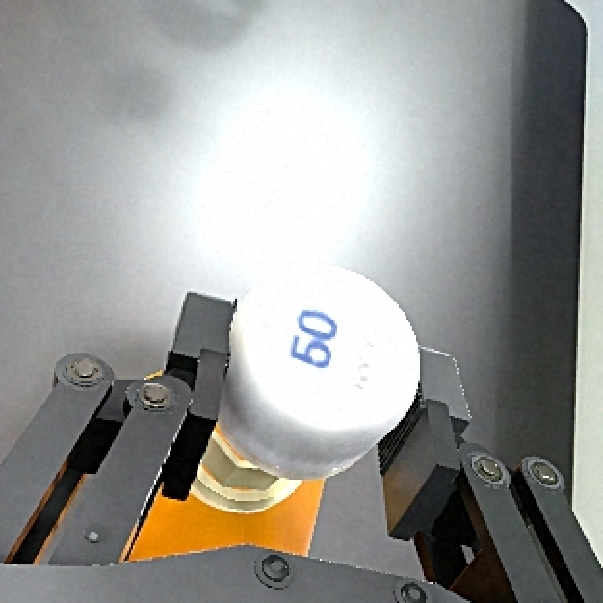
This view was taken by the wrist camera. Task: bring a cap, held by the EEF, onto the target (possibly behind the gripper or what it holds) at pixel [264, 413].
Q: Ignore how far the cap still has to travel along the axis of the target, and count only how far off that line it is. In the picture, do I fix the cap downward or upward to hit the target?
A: Fix it upward in the picture.
